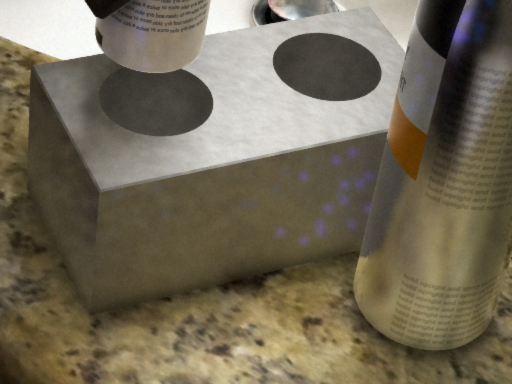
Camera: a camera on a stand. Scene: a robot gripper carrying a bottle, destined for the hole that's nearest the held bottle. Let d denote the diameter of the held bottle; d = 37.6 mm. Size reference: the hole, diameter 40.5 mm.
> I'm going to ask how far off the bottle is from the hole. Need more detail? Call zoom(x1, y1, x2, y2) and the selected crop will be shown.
zoom(0, 0, 260, 260)
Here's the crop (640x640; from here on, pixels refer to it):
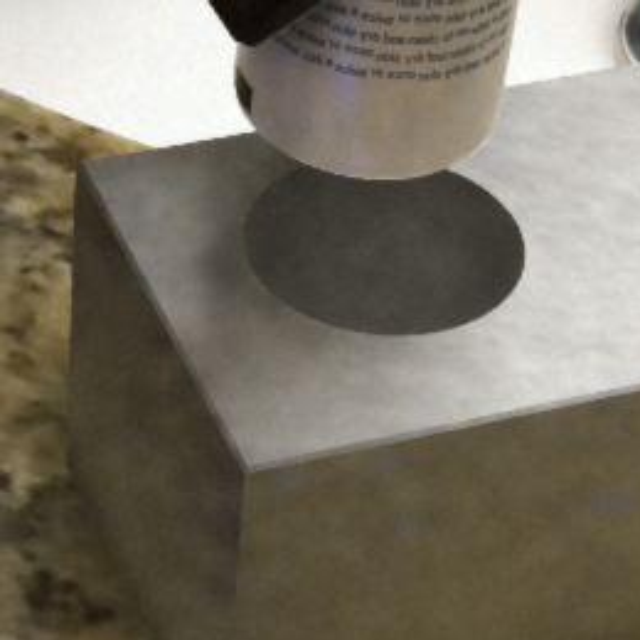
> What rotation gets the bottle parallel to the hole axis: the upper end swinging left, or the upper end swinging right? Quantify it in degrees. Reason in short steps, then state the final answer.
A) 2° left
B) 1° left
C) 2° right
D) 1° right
Bottom at [364, 110]
10 mm back along its center line: [372, 52]
If it were straight, that would be at [369, 53]
The difference has a component of 3.1 px right
At about 7.22 px/mm, that's 3.1 / 7.22 = 0.4 mm
Its upper end leans asin(0.4 / 10) = 2° that way, so its bottom points left
Answer: A
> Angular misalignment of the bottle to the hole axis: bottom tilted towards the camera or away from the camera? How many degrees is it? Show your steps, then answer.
If it were straight, the bottle would be seen about 53° from end-on
It's seen about 55° from end-on
Its upper end leans 55 - 53 = 2° away from the camera, so its bottom points towards the camera
Answer: 2° towards
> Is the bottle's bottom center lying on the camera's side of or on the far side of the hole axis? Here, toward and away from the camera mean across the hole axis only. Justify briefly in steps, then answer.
Bottom at [364, 110], hole at [384, 243]
Gap along the axis ≈ 20.0 mm
Pushed straight in, it lands at [353, 221]
Its miss has a component of 18.7 px away from the camera
Scale that way ≈ 4.39 px/mm
Offset = 18.7 / 4.39 = 4.3 mm
Answer: Far side
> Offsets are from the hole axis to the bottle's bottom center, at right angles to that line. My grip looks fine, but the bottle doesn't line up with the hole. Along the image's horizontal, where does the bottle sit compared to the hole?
To the left of it.
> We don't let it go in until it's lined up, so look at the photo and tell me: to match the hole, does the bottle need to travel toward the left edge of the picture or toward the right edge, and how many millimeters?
Toward the right edge, 4.7 mm
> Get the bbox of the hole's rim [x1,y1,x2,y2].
[242, 155, 524, 335]
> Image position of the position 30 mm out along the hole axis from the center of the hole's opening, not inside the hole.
[401, 75]
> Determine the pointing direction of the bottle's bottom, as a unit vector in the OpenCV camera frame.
[-0.16, 0.75, 0.64]
